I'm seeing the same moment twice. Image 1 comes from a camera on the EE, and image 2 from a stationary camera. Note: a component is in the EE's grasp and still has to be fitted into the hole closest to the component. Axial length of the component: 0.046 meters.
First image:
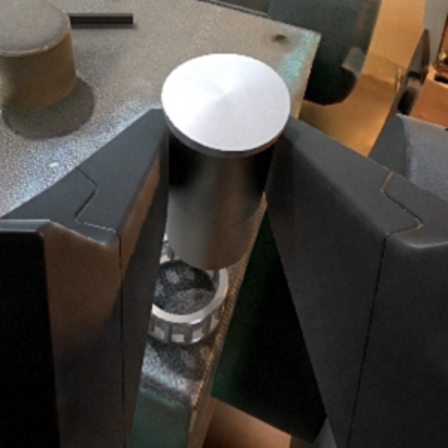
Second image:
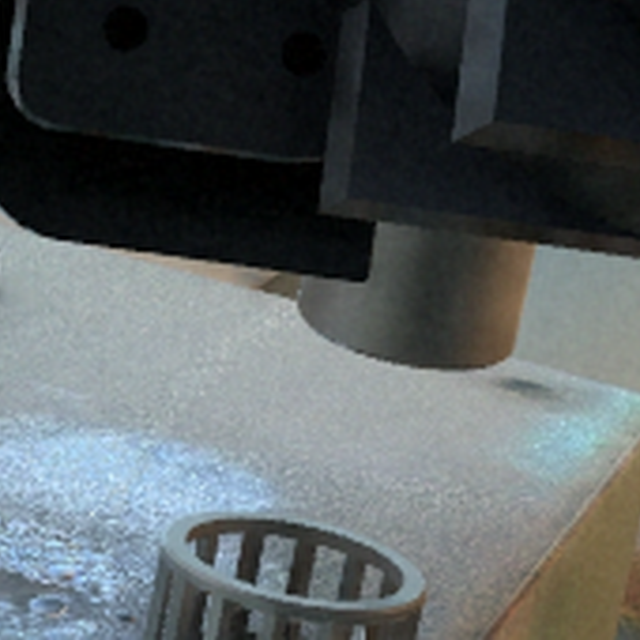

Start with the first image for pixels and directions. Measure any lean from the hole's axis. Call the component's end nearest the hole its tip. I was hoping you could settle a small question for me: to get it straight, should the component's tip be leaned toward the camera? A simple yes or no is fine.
Yes
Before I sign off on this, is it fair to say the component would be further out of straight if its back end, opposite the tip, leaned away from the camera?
No
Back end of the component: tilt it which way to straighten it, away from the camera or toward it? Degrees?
Away from the camera, 3°
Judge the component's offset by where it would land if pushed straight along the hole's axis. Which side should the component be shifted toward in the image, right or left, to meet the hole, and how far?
Left, 6 mm
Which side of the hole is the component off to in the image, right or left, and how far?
Right, 6 mm
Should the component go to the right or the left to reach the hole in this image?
The left
